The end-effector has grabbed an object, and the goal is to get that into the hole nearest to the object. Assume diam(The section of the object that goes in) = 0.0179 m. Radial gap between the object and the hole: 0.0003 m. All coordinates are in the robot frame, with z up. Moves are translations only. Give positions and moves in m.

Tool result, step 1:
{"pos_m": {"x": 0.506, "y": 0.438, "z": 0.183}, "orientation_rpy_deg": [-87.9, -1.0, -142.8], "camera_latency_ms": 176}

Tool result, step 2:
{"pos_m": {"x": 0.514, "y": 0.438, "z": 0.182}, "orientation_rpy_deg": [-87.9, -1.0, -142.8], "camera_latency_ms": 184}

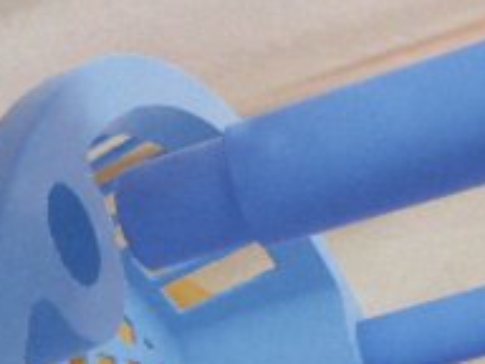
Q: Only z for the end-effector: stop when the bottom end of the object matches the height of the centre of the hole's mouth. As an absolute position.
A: {"x": 0.514, "y": 0.438, "z": 0.170}

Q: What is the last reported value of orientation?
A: [-87.9, -1.0, -142.8]

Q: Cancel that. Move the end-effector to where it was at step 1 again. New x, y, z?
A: {"x": 0.506, "y": 0.438, "z": 0.183}
